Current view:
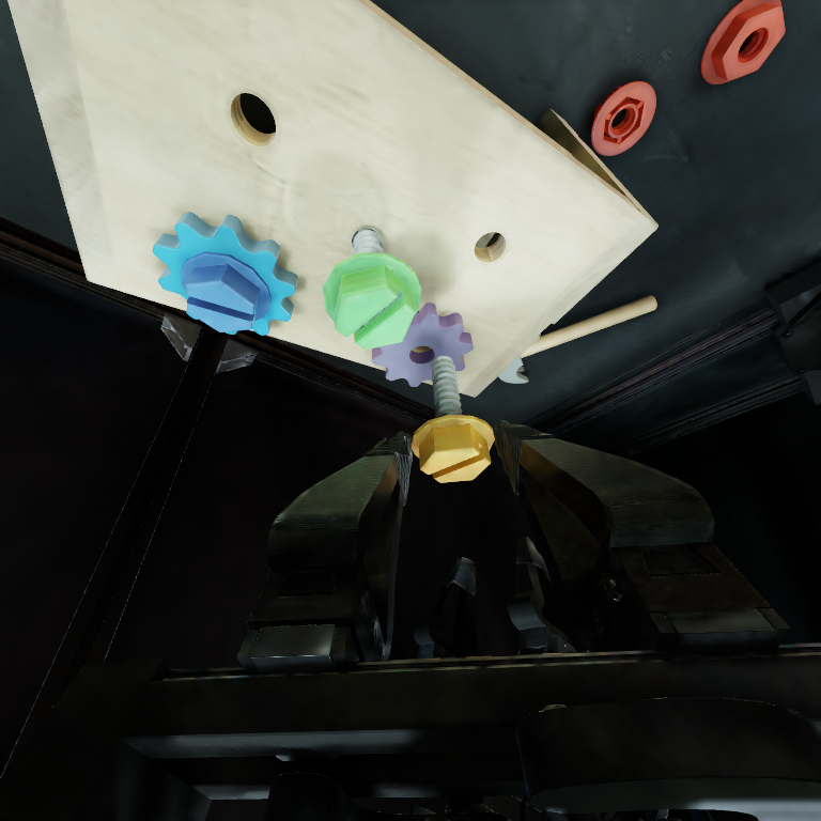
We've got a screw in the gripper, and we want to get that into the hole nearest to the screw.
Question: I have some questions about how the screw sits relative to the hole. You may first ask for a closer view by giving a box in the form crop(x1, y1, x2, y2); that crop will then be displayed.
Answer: crop(360, 320, 490, 450)
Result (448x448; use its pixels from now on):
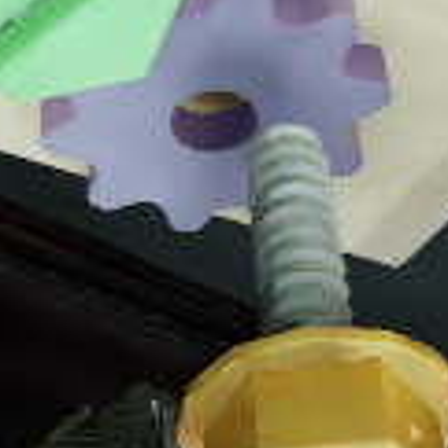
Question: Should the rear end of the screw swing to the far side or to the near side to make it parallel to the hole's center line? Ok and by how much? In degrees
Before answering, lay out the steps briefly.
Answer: Leading end at (283,150)
30 mm back along its center line: (302,306)
If it were straight, that would be at (306,319)
The difference has a component of 13.2 px to the near side
At about 4.34 px/mm, that's 13.2 / 4.34 = 3.0 mm
Its rear end leans asin(3.0 / 30) = 6° that way, so its leading end points to the far side
Final answer: 6° to the far side
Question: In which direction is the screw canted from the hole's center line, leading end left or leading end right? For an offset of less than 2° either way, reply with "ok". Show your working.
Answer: Leading end at (283,150)
30 mm back along its center line: (302,306)
If it were straight, that would be at (306,319)
The difference has a component of 3.0 px left
At about 7.82 px/mm, that's 3.0 / 7.82 = 0.4 mm
Its rear end leans asin(0.4 / 30) = 1° that way, so its leading end points right
Final answer: ok
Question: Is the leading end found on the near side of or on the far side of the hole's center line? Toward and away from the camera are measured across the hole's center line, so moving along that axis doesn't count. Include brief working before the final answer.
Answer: Leading end at (283,150), hole at (213,122)
Gap along the axis ≈ 10.6 mm
Pushed straight in, it lands at (276,97)
Its miss has a component of 17.2 px to the near side
Scale that way ≈ 4.65 px/mm
Offset = 17.2 / 4.65 = 3.7 mm
Final answer: Near side
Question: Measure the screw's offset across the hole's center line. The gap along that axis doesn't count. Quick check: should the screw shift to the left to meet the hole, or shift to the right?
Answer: It should shift to the left.
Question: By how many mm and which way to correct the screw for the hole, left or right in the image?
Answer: 9.8 mm left
